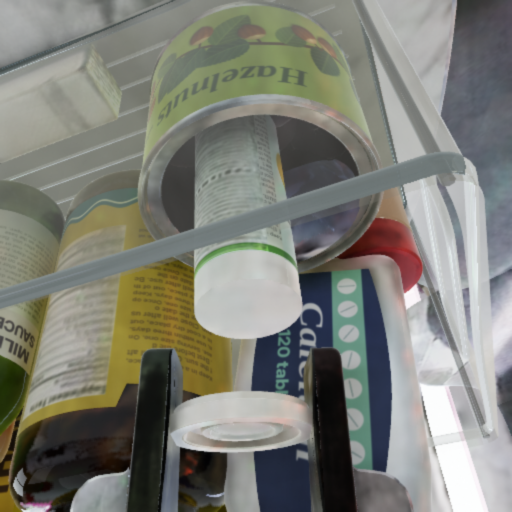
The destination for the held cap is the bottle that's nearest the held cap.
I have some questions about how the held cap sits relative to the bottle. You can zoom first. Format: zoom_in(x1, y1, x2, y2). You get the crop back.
zoom_in(50, 200, 360, 510)
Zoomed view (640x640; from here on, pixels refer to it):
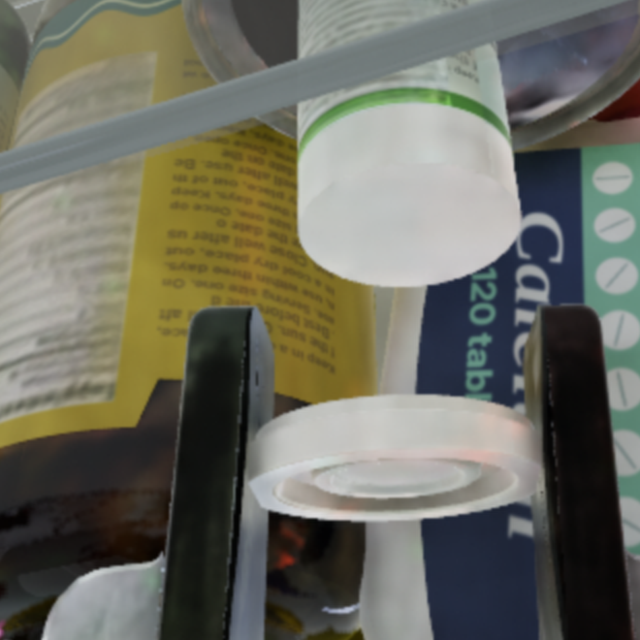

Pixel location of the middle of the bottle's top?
(410, 230)

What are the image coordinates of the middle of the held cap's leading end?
(395, 436)

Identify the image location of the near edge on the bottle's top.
(407, 162)

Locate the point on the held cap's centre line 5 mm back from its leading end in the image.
(396, 481)

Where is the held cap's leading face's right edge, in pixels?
(534, 430)

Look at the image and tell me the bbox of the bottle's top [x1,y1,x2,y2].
[298, 162, 521, 288]

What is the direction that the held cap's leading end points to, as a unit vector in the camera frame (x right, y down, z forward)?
[-0.04, -0.85, 0.52]

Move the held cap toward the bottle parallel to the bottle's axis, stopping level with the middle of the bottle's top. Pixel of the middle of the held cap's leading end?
(385, 229)

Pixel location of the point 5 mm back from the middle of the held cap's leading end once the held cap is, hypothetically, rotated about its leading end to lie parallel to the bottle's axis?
(397, 479)

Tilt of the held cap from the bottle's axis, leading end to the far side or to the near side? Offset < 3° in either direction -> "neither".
Near side
